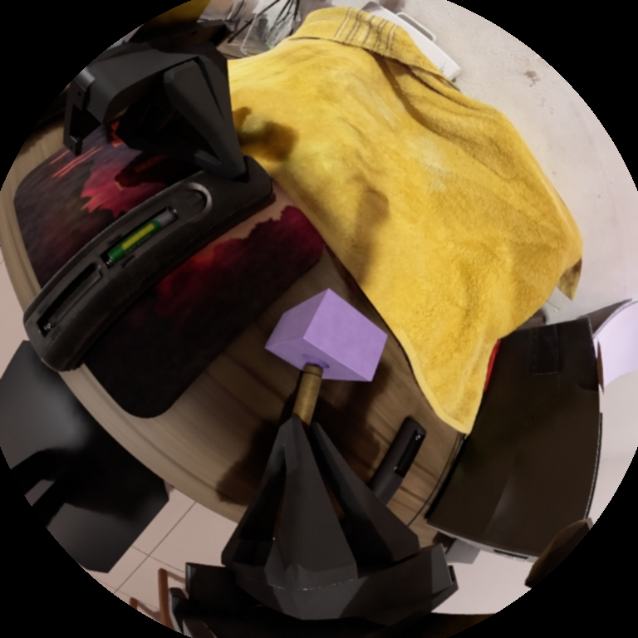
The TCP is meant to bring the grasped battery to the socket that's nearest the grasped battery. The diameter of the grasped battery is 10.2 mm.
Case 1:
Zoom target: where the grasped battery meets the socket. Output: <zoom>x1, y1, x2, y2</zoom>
<zoom>250, 320, 370, 440</zoom>
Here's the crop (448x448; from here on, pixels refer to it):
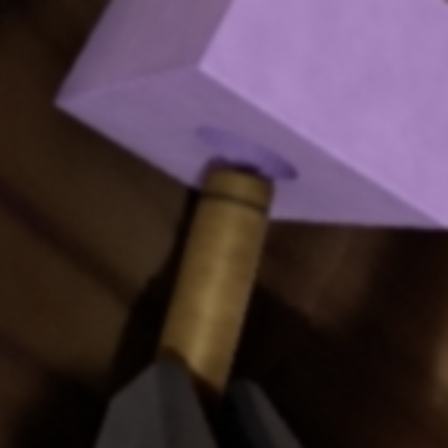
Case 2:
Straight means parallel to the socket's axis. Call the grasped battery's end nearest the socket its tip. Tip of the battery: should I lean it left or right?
Right.
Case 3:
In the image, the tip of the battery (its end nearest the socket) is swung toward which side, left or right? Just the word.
left
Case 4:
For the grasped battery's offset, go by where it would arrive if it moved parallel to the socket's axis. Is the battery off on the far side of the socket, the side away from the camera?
Yes
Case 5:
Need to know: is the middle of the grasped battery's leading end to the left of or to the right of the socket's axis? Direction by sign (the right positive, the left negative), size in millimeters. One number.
0.7
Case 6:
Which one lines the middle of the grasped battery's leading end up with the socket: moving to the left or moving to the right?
Left
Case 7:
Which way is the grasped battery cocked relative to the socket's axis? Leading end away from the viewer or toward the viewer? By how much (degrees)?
0 deg
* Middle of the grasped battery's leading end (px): [243, 171]
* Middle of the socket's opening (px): [246, 153]
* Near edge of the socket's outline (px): [252, 140]
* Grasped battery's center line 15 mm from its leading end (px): [217, 270]
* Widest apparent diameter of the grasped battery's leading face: 69 px
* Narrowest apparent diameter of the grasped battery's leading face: 16 px
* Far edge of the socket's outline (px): [240, 165]
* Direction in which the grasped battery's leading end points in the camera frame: [0.24, -0.88, 0.41]
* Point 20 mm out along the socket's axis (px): [184, 282]
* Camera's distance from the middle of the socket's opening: 12.4 cm
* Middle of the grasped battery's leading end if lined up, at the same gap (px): [242, 161]
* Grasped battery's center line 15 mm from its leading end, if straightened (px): [199, 263]
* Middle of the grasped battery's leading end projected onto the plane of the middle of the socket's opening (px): [247, 163]
